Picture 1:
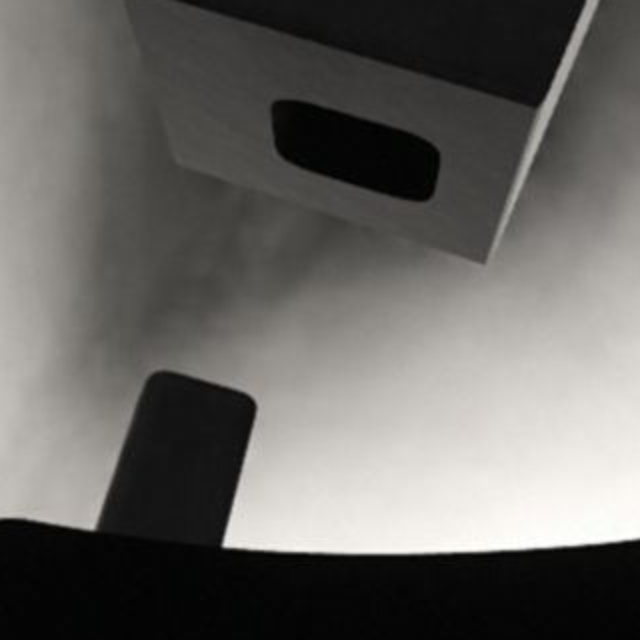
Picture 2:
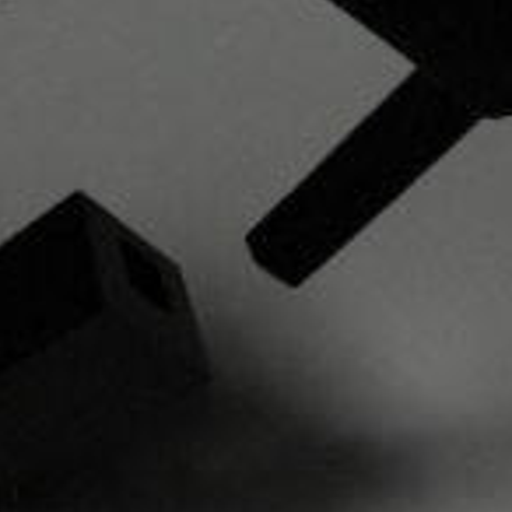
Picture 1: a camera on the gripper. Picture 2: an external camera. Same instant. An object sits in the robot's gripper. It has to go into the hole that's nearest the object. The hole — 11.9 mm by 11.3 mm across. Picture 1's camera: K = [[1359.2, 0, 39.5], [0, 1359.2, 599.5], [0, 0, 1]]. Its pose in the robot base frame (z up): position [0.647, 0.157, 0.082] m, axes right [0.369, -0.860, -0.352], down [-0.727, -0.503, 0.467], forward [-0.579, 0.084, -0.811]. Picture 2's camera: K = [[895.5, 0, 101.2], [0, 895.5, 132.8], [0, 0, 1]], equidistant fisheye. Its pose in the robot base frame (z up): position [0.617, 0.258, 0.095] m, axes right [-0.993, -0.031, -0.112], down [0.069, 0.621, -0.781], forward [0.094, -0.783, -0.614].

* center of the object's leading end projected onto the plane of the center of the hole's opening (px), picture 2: (182, 320)
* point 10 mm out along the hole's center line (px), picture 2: (195, 242)
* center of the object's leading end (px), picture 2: (267, 266)
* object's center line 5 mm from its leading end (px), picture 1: (178, 461)
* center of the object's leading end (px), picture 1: (198, 395)
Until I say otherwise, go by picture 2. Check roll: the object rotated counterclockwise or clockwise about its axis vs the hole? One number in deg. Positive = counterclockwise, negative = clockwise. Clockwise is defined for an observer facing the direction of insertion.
-13
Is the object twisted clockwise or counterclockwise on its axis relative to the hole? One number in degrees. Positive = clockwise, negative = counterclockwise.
13
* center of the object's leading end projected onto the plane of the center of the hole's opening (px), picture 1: (287, 177)
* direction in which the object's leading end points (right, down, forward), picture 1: [0.29, -0.95, 0.11]
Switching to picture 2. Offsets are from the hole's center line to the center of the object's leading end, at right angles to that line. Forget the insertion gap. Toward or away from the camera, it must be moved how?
Toward the camera
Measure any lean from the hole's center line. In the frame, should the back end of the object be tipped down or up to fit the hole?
down
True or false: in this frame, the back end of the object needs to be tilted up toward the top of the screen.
False
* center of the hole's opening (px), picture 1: (353, 152)
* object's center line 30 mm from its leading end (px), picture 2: (407, 132)
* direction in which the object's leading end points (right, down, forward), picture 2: [-0.66, 0.70, 0.27]
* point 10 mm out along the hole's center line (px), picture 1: (294, 296)
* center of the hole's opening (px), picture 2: (145, 275)
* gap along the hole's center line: 16.8 mm
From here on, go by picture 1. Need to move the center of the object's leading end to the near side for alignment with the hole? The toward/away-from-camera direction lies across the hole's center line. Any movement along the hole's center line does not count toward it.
yes
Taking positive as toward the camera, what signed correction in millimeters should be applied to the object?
+9.2 mm
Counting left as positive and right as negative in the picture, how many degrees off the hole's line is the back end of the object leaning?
-6°
